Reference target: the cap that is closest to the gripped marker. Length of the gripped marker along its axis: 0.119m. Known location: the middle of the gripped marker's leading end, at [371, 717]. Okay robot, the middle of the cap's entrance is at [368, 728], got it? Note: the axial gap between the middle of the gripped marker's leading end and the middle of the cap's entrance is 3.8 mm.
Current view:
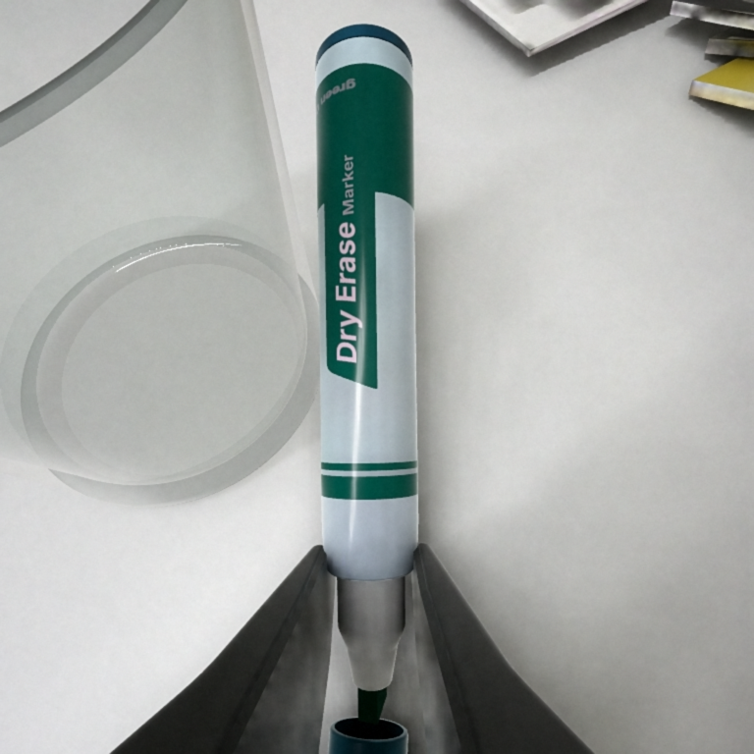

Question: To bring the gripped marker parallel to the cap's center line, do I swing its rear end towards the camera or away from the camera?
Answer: Away
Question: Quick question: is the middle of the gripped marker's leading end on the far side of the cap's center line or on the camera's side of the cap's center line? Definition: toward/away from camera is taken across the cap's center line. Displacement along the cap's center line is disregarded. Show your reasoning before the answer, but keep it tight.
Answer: Leading end at [371, 717], cap at [368, 728]
Gap along the axis ≈ 3.8 mm
Pushed straight in, it lands at [369, 746]
Its miss has a component of 17.8 px towards the camera
Scale that way ≈ 1.94 px/mm
Offset = 17.8 / 1.94 = 9.2 mm
=> Camera's side
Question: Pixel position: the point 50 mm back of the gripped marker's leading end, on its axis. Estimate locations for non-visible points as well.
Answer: [367, 412]
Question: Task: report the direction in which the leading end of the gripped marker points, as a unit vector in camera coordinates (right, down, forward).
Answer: [0.02, 0.99, -0.13]
